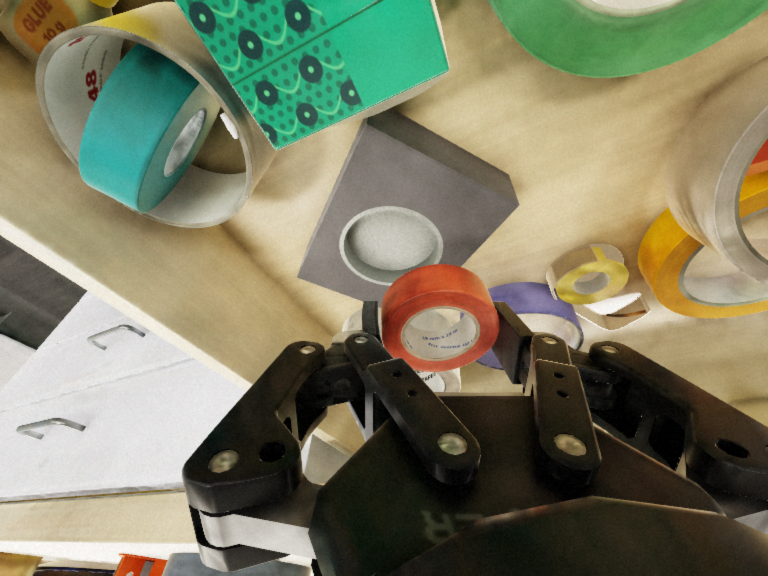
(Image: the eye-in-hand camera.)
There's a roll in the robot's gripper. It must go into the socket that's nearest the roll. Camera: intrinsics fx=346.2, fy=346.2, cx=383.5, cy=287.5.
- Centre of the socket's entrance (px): (390, 250)
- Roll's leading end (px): (434, 307)
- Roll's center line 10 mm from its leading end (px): (437, 321)
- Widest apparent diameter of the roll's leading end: 109 px
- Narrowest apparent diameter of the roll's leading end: 79 px
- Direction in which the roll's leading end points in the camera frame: [-0.01, -0.63, 0.78]
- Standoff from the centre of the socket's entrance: 39 mm
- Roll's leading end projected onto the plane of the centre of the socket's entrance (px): (432, 254)

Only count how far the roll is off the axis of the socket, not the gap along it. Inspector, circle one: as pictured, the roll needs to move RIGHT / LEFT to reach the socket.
Left

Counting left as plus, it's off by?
-24 mm

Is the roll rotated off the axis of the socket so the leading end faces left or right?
Left

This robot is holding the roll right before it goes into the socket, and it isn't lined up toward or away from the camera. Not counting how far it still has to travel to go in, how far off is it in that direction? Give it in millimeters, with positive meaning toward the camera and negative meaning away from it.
-3 mm

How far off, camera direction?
3 mm too far from the camera.

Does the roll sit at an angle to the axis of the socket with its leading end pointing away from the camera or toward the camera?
Away

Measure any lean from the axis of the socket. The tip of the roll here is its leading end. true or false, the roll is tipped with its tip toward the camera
false
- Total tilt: 10°
